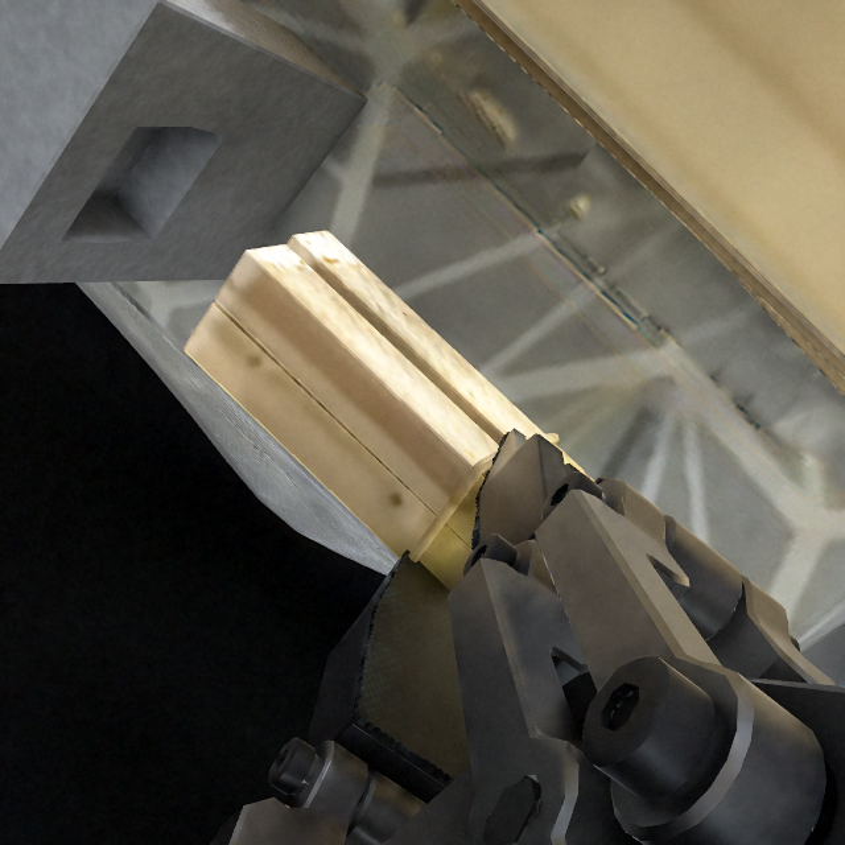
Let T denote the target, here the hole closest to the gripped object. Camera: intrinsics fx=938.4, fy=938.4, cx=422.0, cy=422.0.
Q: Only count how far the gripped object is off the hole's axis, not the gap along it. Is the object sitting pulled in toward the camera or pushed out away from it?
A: Pulled in toward the camera, 7.4 mm.
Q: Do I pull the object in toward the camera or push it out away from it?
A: Push it out away from the camera, 7.4 mm.
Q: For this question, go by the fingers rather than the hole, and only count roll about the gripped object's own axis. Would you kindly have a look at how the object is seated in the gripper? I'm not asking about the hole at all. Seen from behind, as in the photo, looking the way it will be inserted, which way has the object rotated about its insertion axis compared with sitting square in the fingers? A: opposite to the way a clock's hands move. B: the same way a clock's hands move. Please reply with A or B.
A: A
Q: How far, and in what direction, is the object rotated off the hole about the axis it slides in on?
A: 8 degrees counterclockwise
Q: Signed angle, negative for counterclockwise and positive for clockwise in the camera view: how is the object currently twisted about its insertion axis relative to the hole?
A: -8°
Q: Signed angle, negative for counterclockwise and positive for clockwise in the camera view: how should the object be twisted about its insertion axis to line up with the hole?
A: 8°
